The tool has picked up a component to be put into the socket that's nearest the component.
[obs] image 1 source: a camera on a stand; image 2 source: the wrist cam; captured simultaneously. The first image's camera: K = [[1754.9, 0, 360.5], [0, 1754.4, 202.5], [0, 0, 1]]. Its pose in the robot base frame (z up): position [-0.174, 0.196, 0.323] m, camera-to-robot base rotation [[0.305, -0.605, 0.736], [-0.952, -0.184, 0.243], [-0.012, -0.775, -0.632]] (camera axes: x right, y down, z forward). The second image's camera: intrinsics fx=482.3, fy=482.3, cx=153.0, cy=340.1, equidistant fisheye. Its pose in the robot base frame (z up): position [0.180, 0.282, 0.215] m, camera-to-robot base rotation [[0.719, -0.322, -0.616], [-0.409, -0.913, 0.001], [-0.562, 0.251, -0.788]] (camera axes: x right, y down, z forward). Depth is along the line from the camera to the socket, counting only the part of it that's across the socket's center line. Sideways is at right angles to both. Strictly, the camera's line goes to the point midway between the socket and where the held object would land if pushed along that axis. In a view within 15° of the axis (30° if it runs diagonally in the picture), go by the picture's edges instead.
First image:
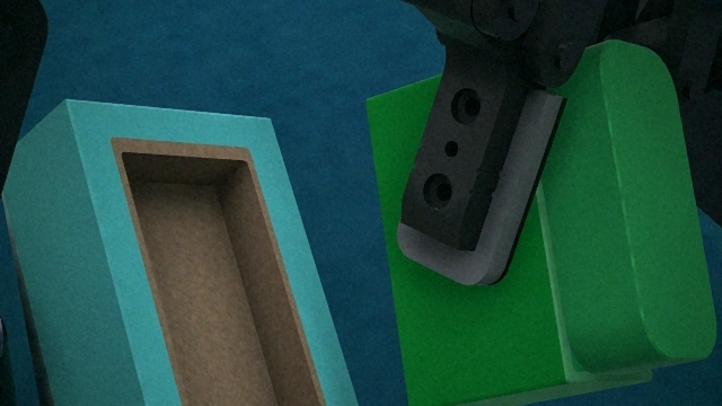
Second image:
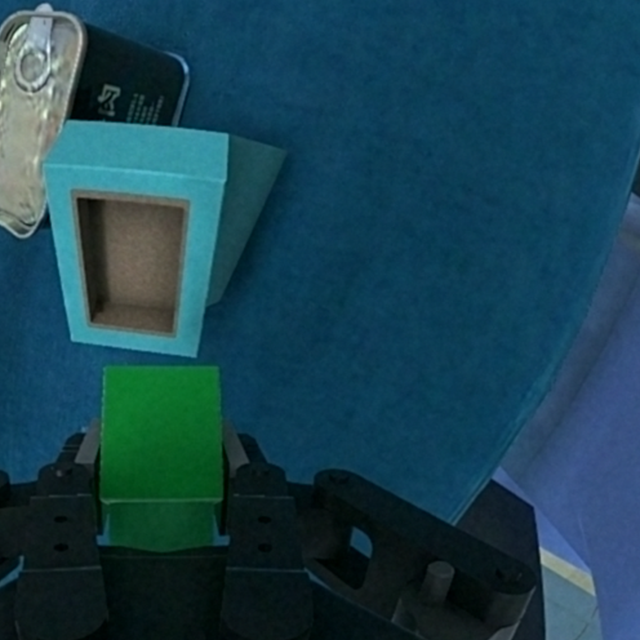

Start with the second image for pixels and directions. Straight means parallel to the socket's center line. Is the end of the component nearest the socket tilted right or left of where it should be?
left
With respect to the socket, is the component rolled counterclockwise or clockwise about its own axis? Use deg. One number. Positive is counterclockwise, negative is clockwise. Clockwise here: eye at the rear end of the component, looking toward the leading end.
1
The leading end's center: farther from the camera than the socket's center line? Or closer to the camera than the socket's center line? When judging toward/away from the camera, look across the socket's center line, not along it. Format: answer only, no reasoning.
farther
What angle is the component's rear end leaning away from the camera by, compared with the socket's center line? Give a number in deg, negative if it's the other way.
12
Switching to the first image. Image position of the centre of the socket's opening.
[225, 295]
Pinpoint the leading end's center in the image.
[433, 256]
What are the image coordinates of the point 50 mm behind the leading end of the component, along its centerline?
[653, 200]
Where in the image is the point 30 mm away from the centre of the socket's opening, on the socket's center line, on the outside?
[313, 232]
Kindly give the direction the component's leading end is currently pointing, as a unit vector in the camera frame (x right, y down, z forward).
[-0.77, 0.22, 0.59]
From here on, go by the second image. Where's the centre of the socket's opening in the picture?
[130, 273]
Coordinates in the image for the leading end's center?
[161, 397]
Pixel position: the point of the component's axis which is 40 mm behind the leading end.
[160, 521]
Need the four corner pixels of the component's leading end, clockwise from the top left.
[103, 365], [219, 365], [200, 418], [121, 418]
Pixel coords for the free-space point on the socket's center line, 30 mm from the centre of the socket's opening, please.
[114, 339]
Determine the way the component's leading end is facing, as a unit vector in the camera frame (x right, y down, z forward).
[0.01, -0.92, 0.38]
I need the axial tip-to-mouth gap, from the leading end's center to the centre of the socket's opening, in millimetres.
43 mm
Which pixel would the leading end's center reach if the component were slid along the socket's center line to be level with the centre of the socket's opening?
[175, 298]
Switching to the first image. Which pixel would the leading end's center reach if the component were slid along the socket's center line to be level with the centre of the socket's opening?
[301, 342]
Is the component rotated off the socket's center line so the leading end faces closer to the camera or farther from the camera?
closer
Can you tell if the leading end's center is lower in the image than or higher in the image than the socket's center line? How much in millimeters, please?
lower, 17 mm
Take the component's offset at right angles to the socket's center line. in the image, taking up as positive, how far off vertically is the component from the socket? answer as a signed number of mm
-17 mm
